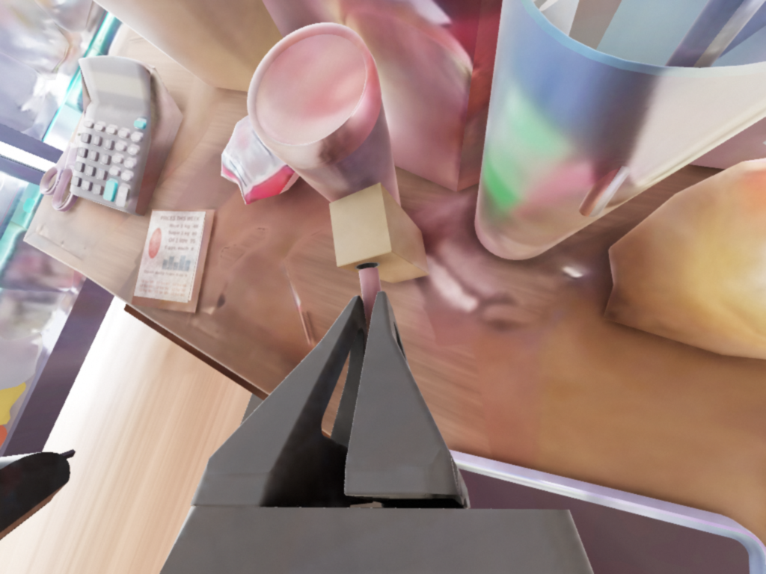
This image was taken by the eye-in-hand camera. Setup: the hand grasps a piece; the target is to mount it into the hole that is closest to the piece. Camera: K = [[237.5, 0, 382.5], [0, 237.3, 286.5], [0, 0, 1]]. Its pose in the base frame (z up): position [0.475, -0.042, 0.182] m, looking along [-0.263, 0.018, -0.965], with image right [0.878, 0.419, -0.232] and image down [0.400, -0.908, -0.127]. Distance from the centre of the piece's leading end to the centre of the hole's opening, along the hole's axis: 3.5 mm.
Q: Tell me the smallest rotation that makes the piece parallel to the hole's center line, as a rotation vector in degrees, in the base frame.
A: [0, 0, 0]

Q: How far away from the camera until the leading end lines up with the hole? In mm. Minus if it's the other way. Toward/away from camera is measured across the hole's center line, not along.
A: 4.7

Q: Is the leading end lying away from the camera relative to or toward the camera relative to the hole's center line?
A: Toward

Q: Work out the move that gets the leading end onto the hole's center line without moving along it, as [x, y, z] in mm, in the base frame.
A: [-1.2, -0.8, -4.5]

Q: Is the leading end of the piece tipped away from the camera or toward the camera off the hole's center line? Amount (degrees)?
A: 0 degrees

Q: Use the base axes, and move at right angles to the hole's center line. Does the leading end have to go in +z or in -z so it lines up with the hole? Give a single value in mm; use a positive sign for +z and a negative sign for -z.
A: -4.5

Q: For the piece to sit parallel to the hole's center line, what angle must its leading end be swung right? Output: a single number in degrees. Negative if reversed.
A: 0

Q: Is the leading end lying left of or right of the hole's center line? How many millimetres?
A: Right, 0.3 mm

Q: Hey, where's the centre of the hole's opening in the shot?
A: [367, 266]

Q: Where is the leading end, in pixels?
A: [368, 270]

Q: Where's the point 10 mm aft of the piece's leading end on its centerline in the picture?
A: [371, 289]

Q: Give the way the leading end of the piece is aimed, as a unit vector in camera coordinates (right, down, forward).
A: [-0.15, -0.97, 0.16]

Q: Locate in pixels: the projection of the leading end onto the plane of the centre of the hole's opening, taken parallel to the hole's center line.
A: [367, 263]

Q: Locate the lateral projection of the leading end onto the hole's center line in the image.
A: [368, 272]

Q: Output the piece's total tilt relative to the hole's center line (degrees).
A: 0 degrees
